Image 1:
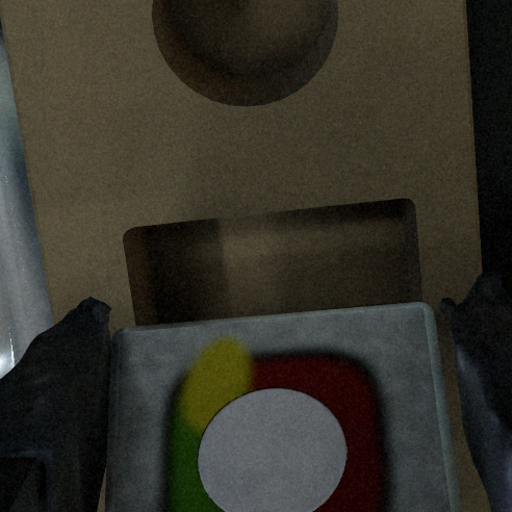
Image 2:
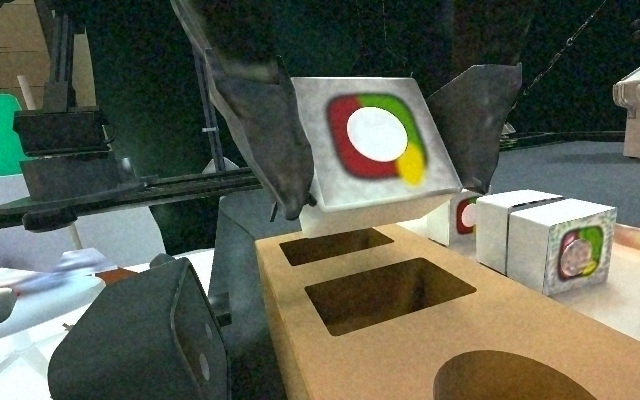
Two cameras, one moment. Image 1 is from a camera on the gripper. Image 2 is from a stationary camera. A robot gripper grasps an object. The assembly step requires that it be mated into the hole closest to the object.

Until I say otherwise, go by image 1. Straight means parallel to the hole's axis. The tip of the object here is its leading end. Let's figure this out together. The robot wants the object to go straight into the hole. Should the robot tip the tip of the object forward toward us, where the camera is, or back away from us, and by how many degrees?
Back away from us, 34 degrees.
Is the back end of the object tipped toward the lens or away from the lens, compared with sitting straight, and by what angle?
Away from the lens, 34°
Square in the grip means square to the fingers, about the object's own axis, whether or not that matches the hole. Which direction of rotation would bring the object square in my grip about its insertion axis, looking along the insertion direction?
Clockwise
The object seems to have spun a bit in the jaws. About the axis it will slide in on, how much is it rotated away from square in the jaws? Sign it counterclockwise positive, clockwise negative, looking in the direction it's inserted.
3°
